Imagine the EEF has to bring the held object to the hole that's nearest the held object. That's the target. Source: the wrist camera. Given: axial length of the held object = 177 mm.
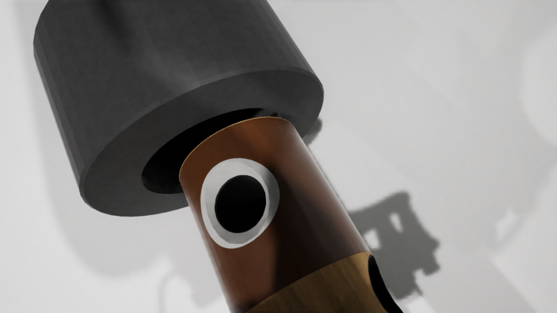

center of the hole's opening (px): (216, 155)
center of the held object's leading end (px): (241, 159)
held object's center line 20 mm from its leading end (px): (277, 232)
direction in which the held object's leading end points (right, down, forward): [-0.43, -0.78, 0.45]
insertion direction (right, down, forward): [-0.47, -0.83, 0.32]
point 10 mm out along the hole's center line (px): (235, 191)
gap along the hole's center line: 3.0 mm
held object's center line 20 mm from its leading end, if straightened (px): (280, 234)
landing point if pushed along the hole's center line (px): (235, 149)

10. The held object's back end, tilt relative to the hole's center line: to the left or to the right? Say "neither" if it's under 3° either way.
neither

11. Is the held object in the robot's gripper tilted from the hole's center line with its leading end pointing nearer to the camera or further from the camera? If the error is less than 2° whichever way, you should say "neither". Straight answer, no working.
further

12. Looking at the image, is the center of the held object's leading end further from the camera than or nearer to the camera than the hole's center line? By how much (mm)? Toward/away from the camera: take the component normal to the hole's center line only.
further, 2.1 mm

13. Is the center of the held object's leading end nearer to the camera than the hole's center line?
no
